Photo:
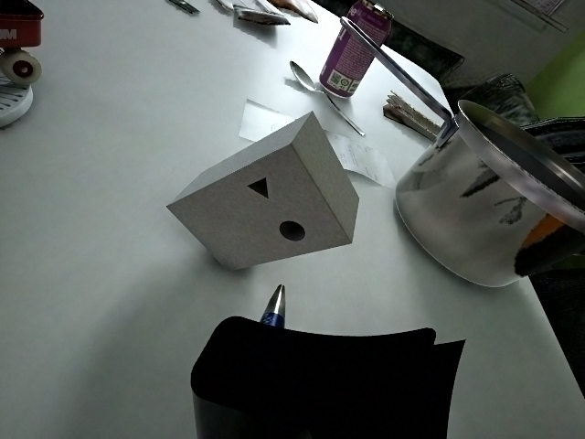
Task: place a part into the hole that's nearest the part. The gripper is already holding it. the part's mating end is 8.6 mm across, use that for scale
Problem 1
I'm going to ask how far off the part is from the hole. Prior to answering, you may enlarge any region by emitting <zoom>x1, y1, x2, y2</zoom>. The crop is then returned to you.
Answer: <zoom>240, 210, 400, 370</zoom>
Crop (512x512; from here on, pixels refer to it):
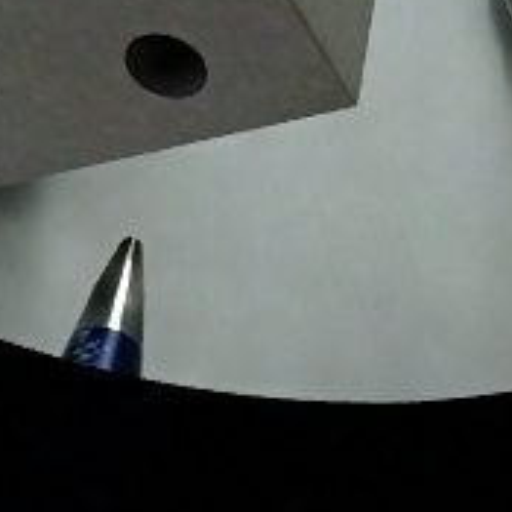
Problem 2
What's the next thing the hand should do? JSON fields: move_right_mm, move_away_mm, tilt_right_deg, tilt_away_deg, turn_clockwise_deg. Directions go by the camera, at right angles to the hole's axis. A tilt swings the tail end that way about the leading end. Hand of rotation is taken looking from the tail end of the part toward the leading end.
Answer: {"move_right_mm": -4.4, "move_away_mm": 6.4, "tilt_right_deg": -5, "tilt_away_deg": 9, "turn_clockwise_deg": 0}
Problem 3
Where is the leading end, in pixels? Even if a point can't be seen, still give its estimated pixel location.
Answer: (131, 244)
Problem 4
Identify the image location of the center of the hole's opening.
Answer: (165, 67)
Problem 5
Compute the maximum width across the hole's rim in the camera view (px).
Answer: 86
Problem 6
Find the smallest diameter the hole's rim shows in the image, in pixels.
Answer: 60
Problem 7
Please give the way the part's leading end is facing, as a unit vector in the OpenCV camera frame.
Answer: [0.15, -0.54, 0.82]
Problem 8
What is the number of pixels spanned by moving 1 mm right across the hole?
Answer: 6.7
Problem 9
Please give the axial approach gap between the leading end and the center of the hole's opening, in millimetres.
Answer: 34
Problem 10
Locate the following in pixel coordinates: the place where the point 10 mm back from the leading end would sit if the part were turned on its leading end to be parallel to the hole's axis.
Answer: (102, 321)
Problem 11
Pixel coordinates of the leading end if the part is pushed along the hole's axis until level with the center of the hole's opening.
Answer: (205, 49)
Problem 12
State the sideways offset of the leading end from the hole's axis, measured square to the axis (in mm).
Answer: 8
